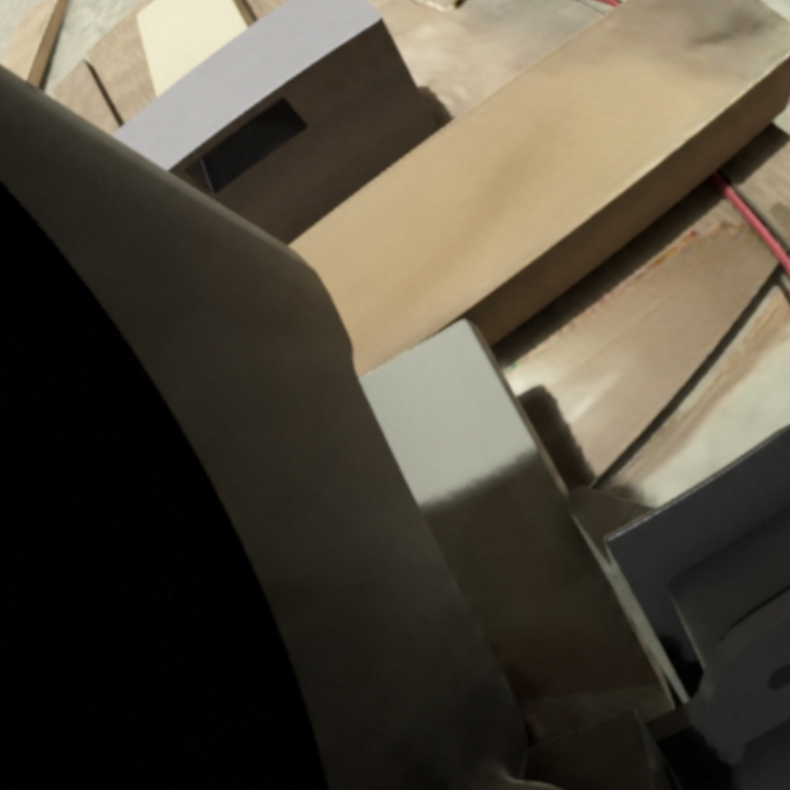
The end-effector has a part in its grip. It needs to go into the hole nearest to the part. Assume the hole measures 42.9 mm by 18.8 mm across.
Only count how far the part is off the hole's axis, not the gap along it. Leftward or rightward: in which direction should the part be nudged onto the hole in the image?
Leftward
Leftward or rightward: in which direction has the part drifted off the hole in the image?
Rightward
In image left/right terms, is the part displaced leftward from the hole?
No
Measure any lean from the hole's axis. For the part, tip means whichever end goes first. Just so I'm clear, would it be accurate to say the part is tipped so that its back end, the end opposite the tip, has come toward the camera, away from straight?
No
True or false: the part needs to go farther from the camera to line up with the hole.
True
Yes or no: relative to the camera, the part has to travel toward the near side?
No
